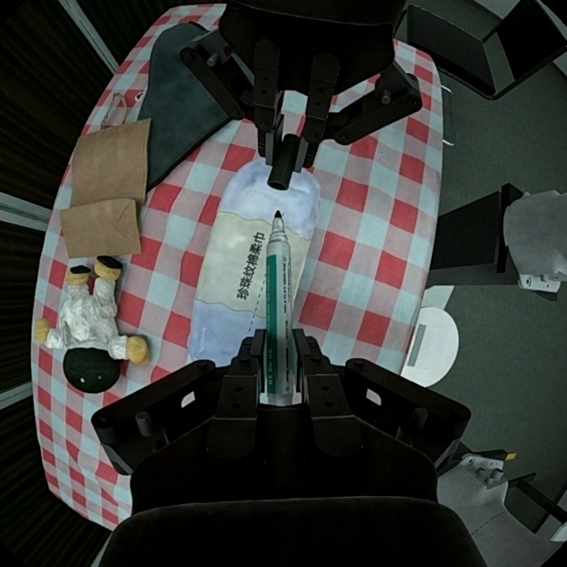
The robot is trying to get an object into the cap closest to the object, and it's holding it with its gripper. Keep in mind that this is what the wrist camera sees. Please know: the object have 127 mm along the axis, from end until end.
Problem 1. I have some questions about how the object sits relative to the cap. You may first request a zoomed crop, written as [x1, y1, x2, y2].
[240, 150, 340, 250]
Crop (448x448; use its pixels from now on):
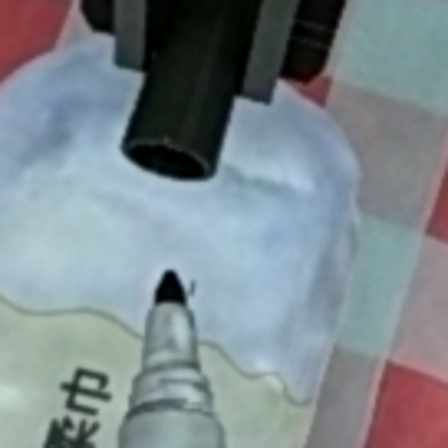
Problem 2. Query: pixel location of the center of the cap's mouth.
[167, 161]
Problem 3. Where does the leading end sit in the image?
[169, 271]
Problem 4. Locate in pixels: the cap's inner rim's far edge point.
[164, 174]
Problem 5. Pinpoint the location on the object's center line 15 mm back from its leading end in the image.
[170, 357]
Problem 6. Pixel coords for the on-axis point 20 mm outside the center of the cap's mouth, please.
[133, 273]
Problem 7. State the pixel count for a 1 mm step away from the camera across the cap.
2.2
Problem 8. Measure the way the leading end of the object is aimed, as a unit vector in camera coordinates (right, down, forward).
[-0.02, -0.97, 0.25]
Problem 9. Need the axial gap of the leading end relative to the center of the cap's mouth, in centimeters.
1.95
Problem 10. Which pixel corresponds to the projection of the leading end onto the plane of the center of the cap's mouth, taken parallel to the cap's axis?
[203, 159]
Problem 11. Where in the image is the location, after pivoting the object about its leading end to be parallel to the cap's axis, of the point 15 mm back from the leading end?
[143, 361]
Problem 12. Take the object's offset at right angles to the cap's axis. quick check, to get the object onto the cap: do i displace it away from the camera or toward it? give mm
away from the camera, 5.3 mm
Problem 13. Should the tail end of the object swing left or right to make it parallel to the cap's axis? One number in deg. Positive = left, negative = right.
14
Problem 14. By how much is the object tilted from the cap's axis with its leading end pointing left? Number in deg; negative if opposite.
14
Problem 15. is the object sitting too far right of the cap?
yes
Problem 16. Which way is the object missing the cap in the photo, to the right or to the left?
It's missing it to the right.
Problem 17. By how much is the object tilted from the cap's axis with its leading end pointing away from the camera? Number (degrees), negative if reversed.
16
